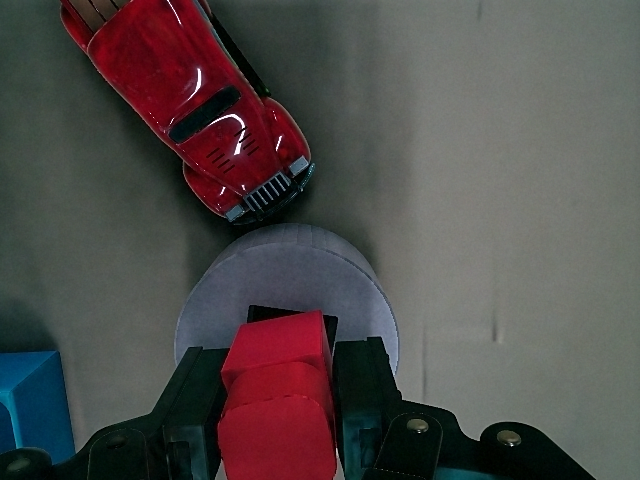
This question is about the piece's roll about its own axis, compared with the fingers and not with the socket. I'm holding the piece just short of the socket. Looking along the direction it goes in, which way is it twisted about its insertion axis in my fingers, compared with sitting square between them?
Counterclockwise
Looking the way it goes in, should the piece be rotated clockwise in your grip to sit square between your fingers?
Yes
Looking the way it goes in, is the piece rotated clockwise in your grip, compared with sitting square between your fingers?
No
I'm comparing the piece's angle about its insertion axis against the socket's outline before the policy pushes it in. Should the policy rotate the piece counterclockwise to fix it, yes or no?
No.
